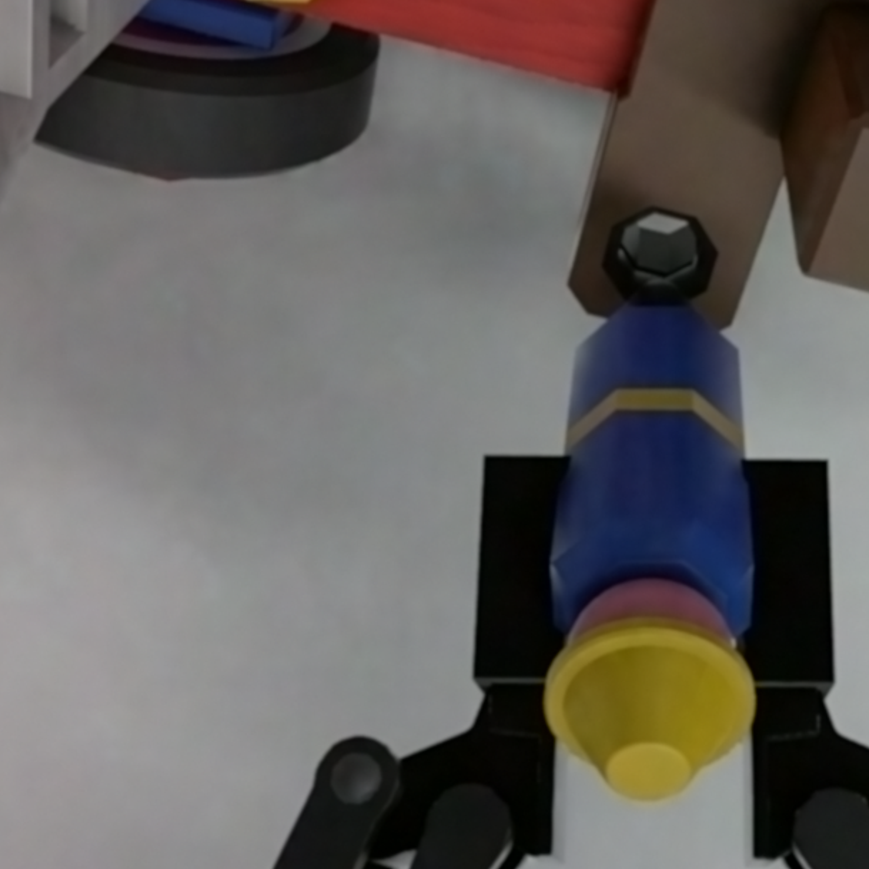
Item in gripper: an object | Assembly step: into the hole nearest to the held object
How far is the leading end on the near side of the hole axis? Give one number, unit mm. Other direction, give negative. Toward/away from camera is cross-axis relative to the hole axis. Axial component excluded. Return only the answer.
-3.2
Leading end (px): (659, 296)
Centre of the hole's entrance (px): (659, 259)
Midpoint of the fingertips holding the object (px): (655, 473)
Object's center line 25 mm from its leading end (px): (656, 426)
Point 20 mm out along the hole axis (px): (656, 356)
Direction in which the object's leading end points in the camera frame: [0.00, -0.58, 0.82]
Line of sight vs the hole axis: 28 degrees
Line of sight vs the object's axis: 29 degrees
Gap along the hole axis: 2.4 mm
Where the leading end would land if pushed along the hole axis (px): (659, 286)
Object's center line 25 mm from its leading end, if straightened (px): (655, 427)
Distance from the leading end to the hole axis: 3.2 mm
